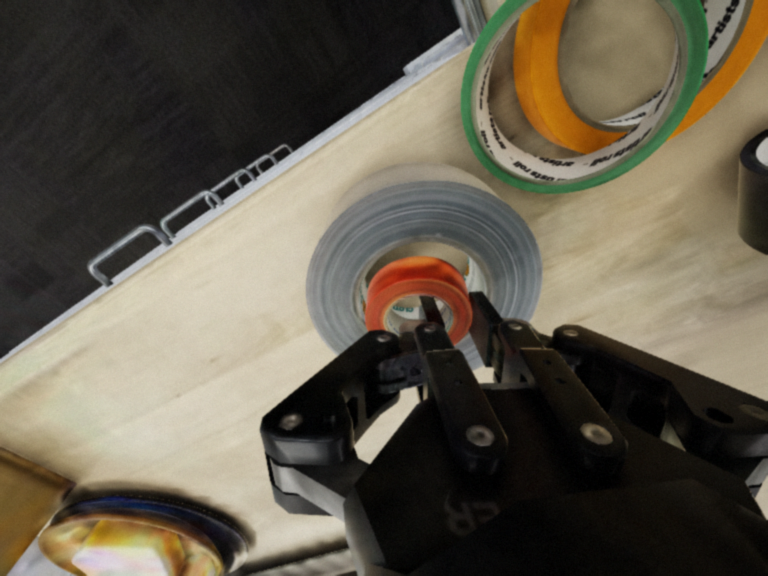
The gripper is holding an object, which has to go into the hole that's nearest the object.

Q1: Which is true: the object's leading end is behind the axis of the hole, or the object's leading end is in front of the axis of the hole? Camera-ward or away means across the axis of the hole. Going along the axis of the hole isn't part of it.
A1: In front
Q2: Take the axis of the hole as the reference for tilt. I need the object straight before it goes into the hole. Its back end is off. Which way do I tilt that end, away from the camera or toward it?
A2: Toward the camera.
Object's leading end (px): [416, 297]
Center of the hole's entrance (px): [421, 300]
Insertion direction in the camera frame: [0.00, -0.53, 0.85]
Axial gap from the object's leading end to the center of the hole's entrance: 12.1 mm
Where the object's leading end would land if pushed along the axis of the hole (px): [414, 285]
